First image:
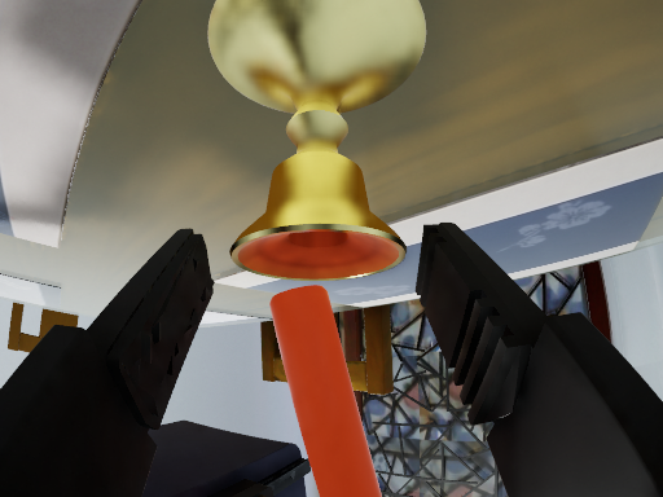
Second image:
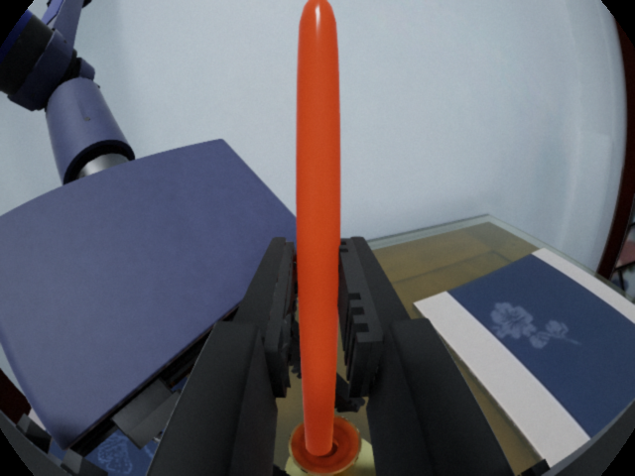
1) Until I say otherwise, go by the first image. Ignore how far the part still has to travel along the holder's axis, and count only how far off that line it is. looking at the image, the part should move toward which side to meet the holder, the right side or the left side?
the right side
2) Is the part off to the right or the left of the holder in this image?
The left
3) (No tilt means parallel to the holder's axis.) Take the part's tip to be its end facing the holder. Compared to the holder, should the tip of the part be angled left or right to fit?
Right.
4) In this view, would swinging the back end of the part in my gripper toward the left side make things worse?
No
